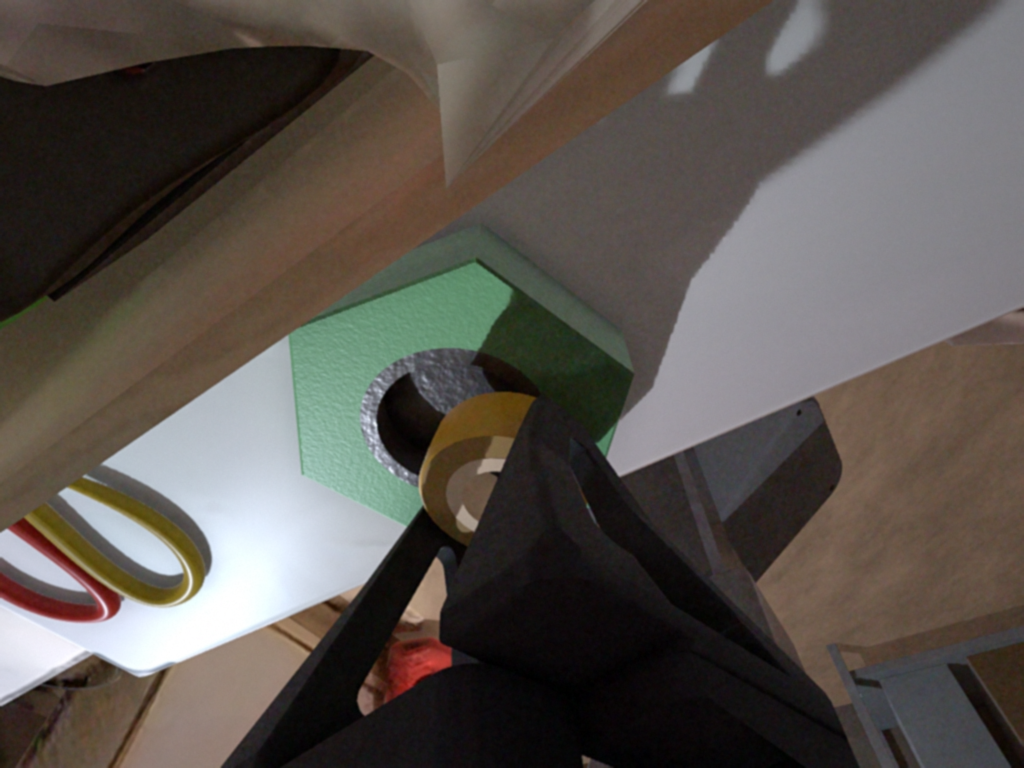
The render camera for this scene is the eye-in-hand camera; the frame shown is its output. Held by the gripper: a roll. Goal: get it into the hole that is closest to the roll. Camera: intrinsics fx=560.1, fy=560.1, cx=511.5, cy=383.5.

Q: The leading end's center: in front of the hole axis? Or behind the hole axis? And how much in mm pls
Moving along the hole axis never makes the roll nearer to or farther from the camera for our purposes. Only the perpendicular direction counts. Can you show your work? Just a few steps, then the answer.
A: Leading end at [511, 453], hole at [455, 429]
Gap along the axis ≈ 5.7 mm
Pushed straight in, it lands at [511, 440]
Its miss has a component of 7.1 px away from the viewer
Scale that way ≈ 2.68 px/mm
Offset = 7.1 / 2.68 = 2.6 mm
=> 2.6 mm behind
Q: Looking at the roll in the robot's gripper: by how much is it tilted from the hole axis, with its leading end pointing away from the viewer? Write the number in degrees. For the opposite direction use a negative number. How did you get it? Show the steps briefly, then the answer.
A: If it were straight, the roll would be seen about 42° from end-on
It's seen about 41° from end-on
Its tail end leans 42 - 41 = 1° toward the viewer, so its leading end points away from the viewer
=> +1
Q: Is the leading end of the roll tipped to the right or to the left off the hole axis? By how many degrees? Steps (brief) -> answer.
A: Leading end at [511, 453]
10 mm back along its center line: [505, 478]
If it were straight, that would be at [510, 479]
The difference has a component of 5.1 px to the left
At about 3.79 px/mm, that's 5.1 / 3.79 = 1.3 mm
Its tail end leans asin(1.3 / 10) = 7° that way, so its leading end points to the right
=> 7° right
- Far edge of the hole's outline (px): [453, 485]
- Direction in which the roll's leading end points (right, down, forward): [0.14, -0.54, 0.83]
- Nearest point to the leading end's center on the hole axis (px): [453, 442]
